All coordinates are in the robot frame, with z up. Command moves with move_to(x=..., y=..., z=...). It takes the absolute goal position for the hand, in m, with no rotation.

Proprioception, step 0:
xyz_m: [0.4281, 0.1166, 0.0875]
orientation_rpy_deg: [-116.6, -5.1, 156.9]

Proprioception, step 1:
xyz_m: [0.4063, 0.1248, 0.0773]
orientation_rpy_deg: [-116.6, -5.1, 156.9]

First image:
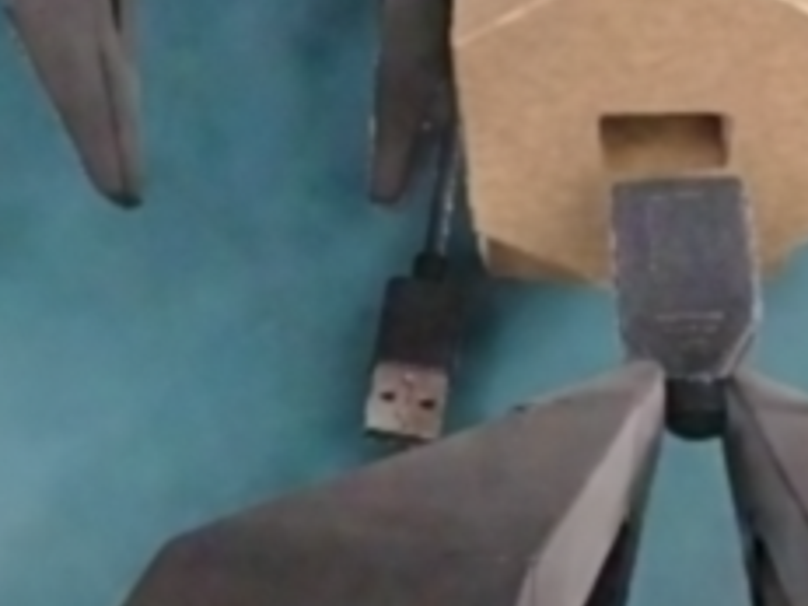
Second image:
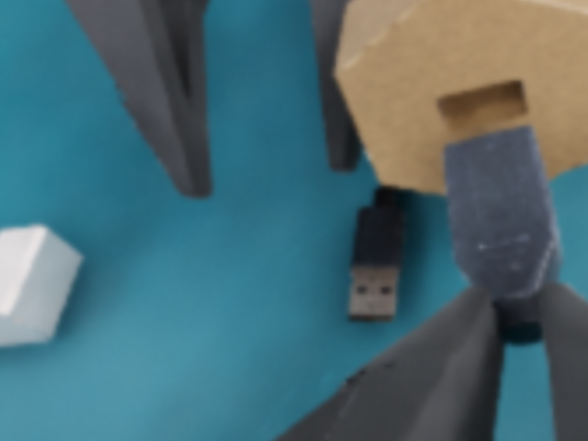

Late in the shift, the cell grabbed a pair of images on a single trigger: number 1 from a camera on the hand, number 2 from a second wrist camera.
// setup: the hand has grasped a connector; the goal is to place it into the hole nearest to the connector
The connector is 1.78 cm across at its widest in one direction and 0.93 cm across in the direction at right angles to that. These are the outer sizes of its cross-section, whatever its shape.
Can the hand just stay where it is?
move_to(x=0.4063, y=0.1248, z=0.0773)
